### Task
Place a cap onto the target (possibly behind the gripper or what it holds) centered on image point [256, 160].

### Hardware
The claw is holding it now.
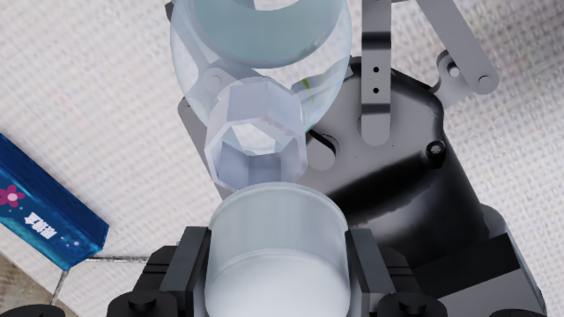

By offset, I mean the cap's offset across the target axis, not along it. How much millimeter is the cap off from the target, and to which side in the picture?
5.9 mm to the right
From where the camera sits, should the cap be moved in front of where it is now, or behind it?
in front
